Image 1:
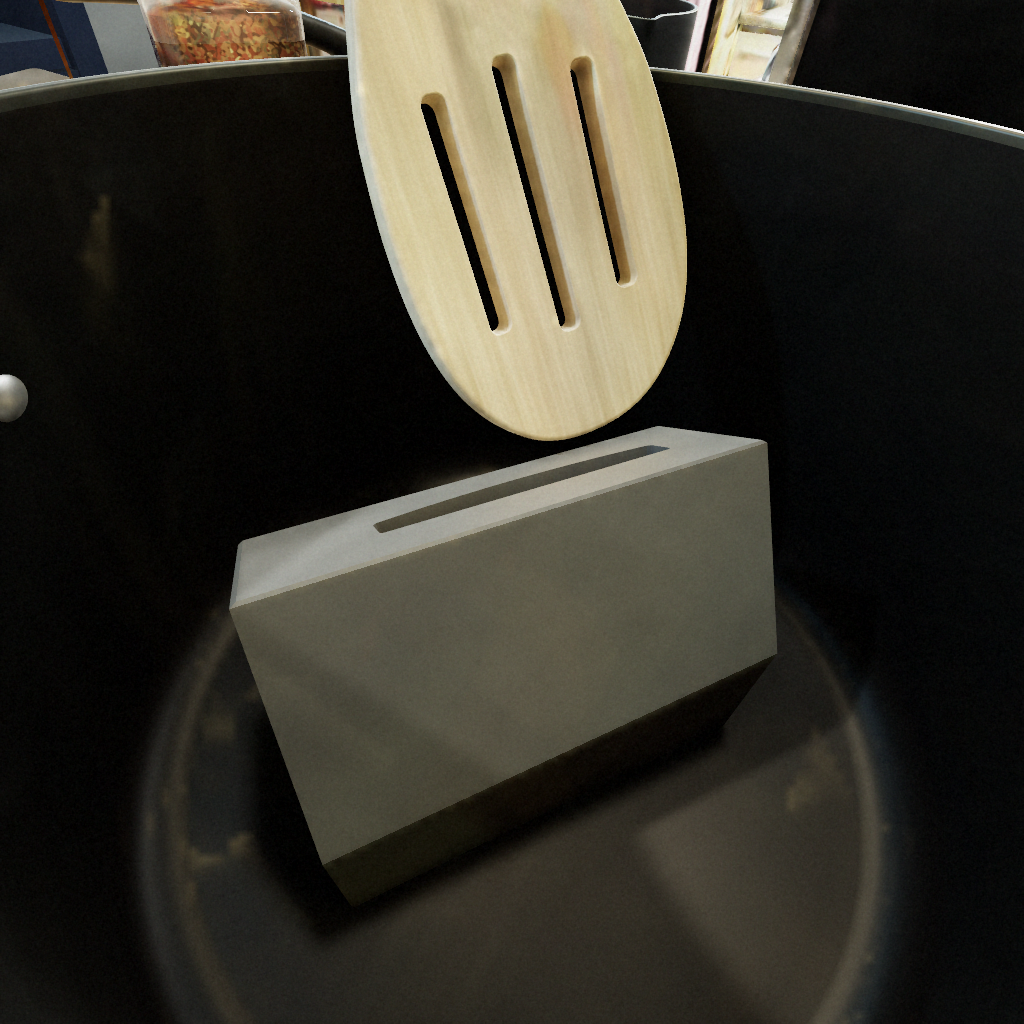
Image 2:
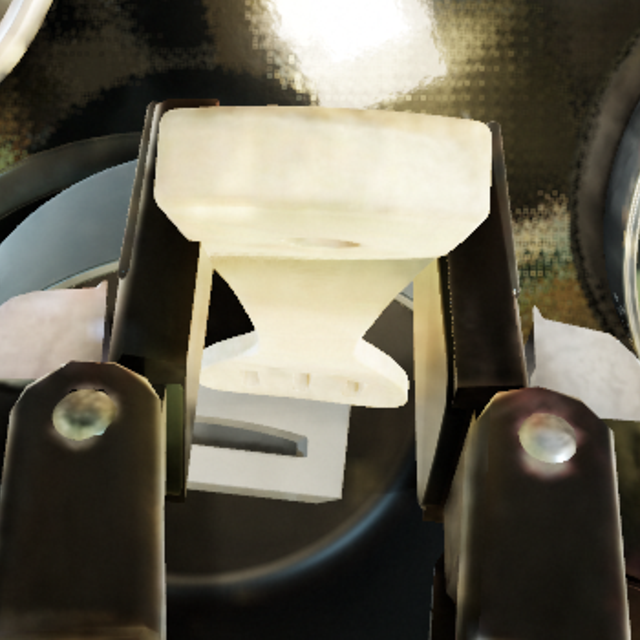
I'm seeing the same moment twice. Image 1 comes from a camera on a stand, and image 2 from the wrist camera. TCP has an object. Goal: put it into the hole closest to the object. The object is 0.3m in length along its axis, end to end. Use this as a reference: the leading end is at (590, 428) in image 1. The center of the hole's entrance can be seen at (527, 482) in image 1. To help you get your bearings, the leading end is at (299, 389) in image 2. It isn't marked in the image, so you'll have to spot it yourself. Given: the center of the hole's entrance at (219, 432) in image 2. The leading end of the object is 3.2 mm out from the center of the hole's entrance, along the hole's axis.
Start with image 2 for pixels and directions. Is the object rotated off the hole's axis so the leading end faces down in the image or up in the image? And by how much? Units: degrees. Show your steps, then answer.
Leading end at (299, 389)
50 mm back along its center line: (301, 377)
If it were straight, that would be at (329, 368)
The difference has a component of 9.5 px down in the image
At about 3.75 px/mm, that's 9.5 / 3.75 = 2.5 mm
Its tail end leans asin(2.5 / 50) = 3° that way, so its leading end points up in the image
So: 3° up
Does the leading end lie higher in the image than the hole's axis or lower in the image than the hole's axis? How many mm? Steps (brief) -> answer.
Leading end at (299, 389), hole at (219, 432)
Gap along the axis ≈ 3.2 mm
Pushed straight in, it lands at (297, 390)
Its miss has a component of 43.5 px up in the image
Scale that way ≈ 3.32 px/mm
Offset = 43.5 / 3.32 = 13.1 mm
So: 13.1 mm higher
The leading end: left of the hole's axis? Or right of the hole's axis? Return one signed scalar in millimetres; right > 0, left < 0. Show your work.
Leading end at (299, 389), hole at (219, 432)
Gap along the axis ≈ 3.2 mm
Pushed straight in, it lands at (297, 390)
Its miss has a component of 77.5 px right
Scale that way ≈ 3.28 px/mm
Offset = 77.5 / 3.28 = 23.6 mm
So: 23.6
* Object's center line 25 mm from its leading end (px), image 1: (560, 307)
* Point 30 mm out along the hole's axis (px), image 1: (495, 303)
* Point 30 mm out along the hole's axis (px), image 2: (230, 423)
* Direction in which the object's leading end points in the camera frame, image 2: [-0.06, 0.21, 0.98]
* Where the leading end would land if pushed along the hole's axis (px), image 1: (592, 443)
